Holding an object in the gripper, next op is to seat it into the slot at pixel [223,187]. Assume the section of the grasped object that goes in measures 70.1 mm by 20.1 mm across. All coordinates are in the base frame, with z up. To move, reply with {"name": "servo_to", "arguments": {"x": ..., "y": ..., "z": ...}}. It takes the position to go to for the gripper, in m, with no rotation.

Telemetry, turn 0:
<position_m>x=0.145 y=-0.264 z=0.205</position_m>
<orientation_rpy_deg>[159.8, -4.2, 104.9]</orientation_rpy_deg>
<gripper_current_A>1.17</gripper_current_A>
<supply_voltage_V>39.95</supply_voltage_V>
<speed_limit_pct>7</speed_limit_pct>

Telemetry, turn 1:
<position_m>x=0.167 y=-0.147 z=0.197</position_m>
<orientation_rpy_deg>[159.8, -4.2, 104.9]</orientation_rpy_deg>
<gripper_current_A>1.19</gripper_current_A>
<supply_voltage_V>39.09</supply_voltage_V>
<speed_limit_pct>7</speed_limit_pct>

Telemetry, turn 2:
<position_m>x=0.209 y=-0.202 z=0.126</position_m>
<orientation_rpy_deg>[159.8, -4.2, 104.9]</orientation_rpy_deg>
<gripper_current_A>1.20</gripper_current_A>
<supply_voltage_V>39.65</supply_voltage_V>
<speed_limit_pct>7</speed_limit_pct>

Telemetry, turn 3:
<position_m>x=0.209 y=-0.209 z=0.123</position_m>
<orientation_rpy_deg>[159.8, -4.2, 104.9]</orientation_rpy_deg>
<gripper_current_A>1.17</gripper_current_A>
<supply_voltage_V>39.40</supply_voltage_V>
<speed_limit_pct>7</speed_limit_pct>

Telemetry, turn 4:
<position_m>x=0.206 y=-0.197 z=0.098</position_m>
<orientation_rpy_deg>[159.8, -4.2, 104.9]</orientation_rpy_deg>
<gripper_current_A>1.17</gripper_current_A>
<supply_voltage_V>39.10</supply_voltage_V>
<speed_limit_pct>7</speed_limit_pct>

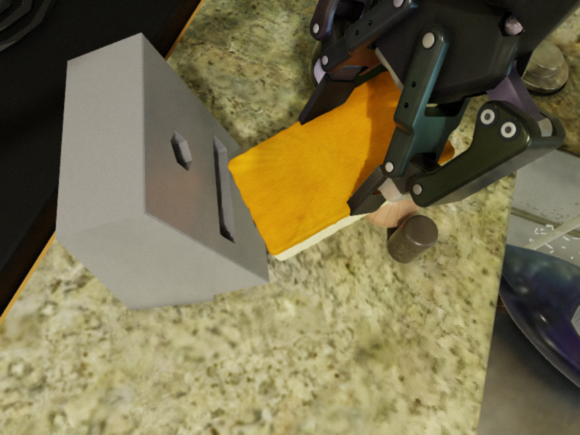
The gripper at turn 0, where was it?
x=0.145 y=-0.264 z=0.205
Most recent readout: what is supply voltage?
39.10 V
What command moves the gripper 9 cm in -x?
{"name": "servo_to", "arguments": {"x": 0.116, "y": -0.197, "z": 0.098}}
